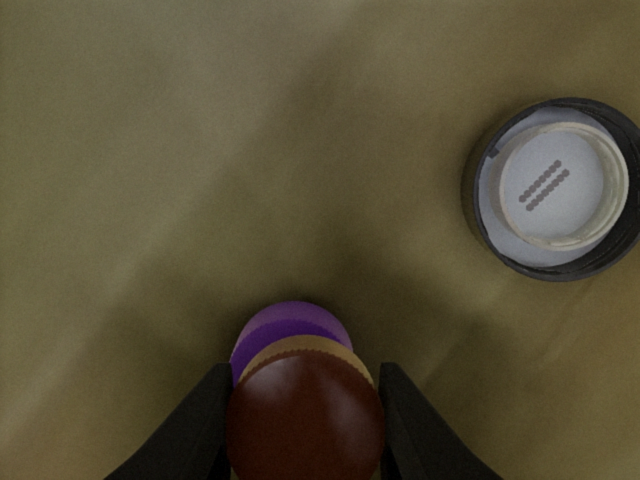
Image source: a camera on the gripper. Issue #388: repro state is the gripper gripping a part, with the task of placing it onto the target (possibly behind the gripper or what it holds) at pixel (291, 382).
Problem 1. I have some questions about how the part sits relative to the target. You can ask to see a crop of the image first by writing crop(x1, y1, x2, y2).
crop(100, 150, 430, 480)
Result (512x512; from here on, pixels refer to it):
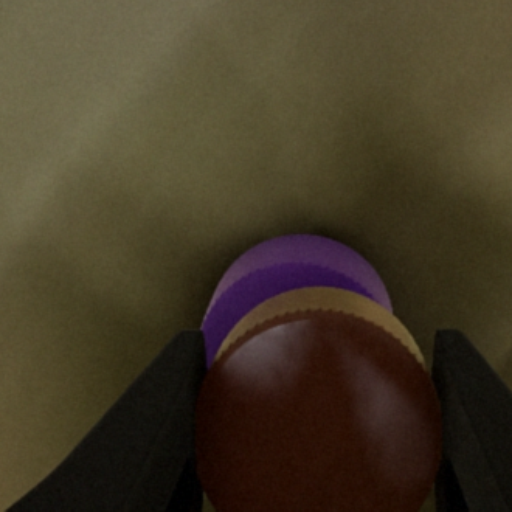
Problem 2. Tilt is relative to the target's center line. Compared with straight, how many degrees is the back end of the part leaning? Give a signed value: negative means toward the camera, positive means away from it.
-10°
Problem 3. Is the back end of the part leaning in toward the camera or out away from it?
toward
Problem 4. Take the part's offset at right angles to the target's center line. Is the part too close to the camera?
Yes.
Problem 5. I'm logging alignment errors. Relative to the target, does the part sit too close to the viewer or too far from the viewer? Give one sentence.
It sits too close to the viewer.
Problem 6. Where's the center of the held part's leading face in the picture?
(319, 396)
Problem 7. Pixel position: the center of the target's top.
(296, 361)
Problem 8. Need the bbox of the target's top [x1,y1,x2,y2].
[196, 264, 396, 454]
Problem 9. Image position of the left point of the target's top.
(195, 352)
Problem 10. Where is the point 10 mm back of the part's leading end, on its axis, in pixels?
(318, 419)
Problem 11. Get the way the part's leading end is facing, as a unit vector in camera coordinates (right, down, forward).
[-0.01, 0.01, 1.00]
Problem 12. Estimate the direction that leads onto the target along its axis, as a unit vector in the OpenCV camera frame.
[0.00, -0.16, 0.99]
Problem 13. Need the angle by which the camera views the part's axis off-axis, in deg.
16
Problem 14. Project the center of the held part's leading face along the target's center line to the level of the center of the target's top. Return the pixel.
(322, 341)
